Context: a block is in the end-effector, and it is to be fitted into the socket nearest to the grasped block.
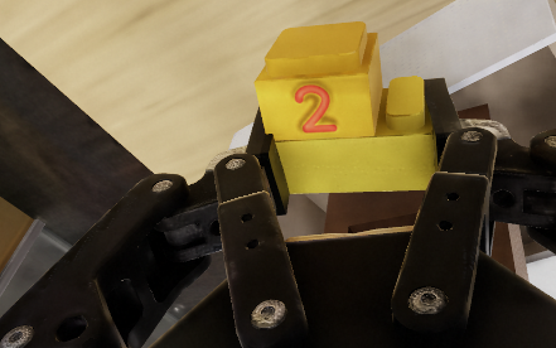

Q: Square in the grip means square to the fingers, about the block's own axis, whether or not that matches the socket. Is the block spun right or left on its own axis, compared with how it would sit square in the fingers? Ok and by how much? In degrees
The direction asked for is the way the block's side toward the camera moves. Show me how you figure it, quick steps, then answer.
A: Across its leading end, its midline runs from (290, 166) to (435, 161)
Square in the fingers, that would run from (289, 171) to (434, 156)
So it's rolled about 7° left
So: Left, 7 degrees
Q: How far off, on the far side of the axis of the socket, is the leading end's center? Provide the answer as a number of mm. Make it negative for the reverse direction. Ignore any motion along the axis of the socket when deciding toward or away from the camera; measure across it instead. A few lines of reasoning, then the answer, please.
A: Leading end at (360, 163), socket at (406, 251)
Gap along the axis ≈ 43.5 mm
Pushed straight in, it lands at (404, 240)
Its miss has a component of 10.1 px to the far side
Scale that way ≈ 2.12 px/mm
Offset = 10.1 / 2.12 = 4.8 mm
So: +4.8
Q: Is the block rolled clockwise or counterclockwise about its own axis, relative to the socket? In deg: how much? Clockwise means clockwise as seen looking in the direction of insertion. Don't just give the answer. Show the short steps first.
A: Across its leading end, its midline runs from (290, 166) to (435, 161)
Matched to the socket, that would run from (290, 165) to (435, 161)
So it's rolled about 1° counterclockwise
So: Counterclockwise, 1 degree
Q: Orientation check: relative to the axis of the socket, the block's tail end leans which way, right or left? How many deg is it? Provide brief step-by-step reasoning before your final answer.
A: Leading end at (360, 163)
30 mm back along its center line: (349, 79)
If it were straight, that would be at (322, 95)
The difference has a component of 32.4 px right
At about 3.41 px/mm, that's 32.4 / 3.41 = 9.5 mm
Its tail end leans asin(9.5 / 30) = 18° that way, so its leading end points left
So: Right, 18 degrees
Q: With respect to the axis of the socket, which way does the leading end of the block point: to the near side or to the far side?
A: Near side
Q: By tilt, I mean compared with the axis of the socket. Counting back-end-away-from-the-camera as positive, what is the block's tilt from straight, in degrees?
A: 6 degrees
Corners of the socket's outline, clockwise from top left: (348, 226), (470, 202), (479, 282), (340, 301)
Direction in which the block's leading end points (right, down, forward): [0.14, 0.85, 0.51]
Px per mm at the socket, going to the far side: 2.2
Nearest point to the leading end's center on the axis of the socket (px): (362, 174)
